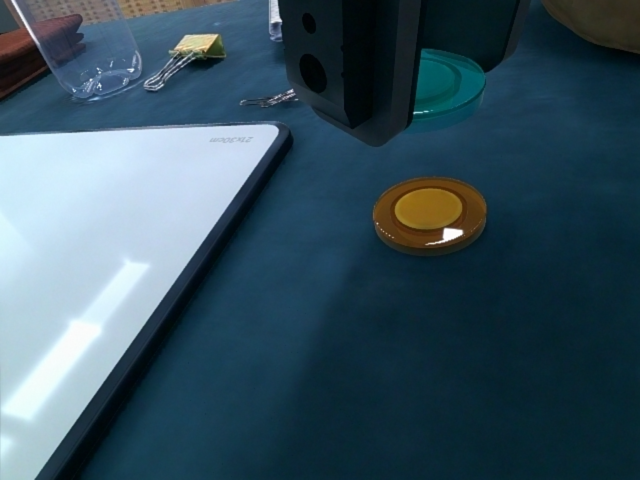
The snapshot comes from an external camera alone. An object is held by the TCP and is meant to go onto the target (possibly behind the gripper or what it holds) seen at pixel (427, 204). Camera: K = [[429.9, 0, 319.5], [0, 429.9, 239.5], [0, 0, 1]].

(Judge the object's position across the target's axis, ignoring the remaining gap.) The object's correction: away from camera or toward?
Away from the camera.

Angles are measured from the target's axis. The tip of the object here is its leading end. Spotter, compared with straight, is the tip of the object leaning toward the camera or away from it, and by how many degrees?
Away from the camera, 4°

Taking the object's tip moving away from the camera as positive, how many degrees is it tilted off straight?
4°

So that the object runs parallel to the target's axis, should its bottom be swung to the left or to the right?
Right

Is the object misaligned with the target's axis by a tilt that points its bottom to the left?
Yes

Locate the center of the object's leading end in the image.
(409, 101)

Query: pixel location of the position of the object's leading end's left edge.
(342, 105)

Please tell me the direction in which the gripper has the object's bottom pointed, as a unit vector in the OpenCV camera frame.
[0.12, 0.69, 0.71]

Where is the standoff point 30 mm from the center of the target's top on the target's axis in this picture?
(422, 101)

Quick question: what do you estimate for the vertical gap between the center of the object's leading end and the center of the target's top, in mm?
32.0 mm

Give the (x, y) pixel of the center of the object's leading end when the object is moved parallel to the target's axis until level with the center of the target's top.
(417, 213)

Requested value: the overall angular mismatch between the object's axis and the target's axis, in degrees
6°
